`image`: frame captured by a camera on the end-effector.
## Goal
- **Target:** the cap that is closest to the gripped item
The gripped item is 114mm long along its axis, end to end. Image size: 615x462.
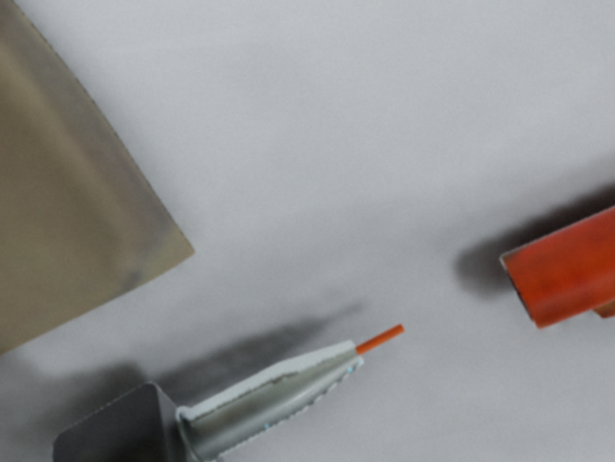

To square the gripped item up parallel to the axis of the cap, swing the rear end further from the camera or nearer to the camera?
Further
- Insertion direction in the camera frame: [0.85, -0.43, -0.31]
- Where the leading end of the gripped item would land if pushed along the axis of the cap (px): (513, 280)
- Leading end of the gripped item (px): (402, 326)
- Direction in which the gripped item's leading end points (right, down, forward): [0.83, -0.51, -0.22]
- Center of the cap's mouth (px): (518, 292)
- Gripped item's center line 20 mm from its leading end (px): (291, 386)
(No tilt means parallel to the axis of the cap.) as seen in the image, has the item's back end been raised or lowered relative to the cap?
it's been lowered.
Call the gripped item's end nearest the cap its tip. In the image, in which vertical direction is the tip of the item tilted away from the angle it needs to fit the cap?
Up
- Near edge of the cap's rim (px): (519, 292)
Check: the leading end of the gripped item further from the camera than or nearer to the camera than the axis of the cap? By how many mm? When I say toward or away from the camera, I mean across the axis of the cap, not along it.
Hard to tell from this view: somewhere between 17.0 mm nearer and 7.0 mm further. A closer look or another angle would help.
